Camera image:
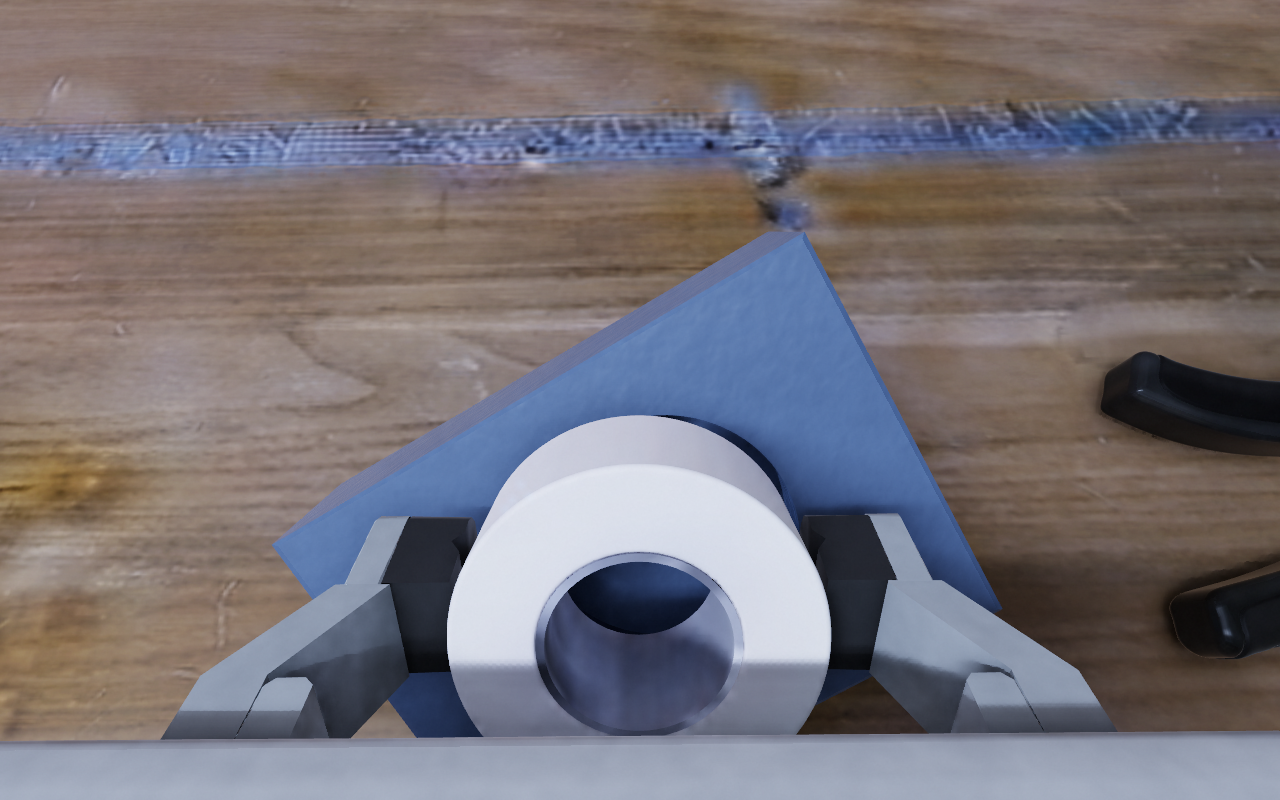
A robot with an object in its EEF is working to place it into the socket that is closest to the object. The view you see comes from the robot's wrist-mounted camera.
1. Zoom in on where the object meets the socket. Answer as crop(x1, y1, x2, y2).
crop(300, 150, 950, 800)
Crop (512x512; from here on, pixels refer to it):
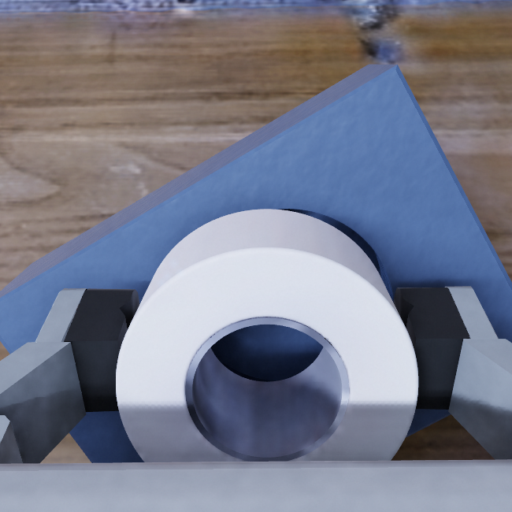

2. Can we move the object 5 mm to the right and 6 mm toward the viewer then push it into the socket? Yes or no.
No. That move goes the wrong way. Shift the object 5 mm to the right and 6 mm away from the viewer. Then slide it straight in.
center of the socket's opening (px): (285, 314)
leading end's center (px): (266, 327)
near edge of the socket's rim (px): (278, 209)
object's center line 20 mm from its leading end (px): (267, 377)
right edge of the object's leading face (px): (390, 319)
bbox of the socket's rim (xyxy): [177, 208, 393, 411]
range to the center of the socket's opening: 15.1 cm
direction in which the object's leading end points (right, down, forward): [0.00, -0.25, 0.97]
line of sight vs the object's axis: 27 deg
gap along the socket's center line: 20 mm
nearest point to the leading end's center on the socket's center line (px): (289, 350)
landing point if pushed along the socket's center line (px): (265, 293)
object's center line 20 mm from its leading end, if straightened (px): (268, 374)
